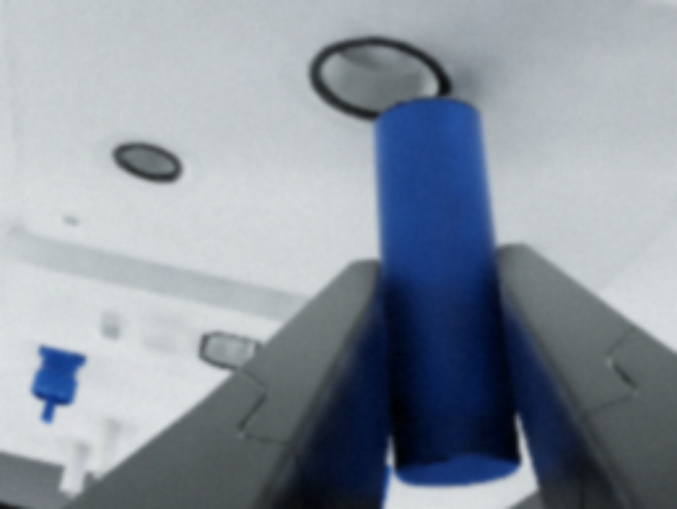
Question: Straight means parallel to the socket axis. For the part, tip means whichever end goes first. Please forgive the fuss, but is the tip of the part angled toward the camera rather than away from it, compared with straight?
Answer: Yes
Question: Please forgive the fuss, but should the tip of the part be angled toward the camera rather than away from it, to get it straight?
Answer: No
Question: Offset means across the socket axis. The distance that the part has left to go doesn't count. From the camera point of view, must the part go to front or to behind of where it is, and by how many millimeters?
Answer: To behind, 1.7 mm
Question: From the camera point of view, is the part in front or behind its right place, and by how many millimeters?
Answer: In front, 1.7 mm
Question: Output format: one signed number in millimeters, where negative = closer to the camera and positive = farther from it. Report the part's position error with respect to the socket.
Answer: -1.7
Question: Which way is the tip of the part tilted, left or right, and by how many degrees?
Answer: Left, 11 degrees
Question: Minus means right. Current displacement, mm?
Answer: -7.6 mm
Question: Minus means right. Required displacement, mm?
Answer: 7.6 mm
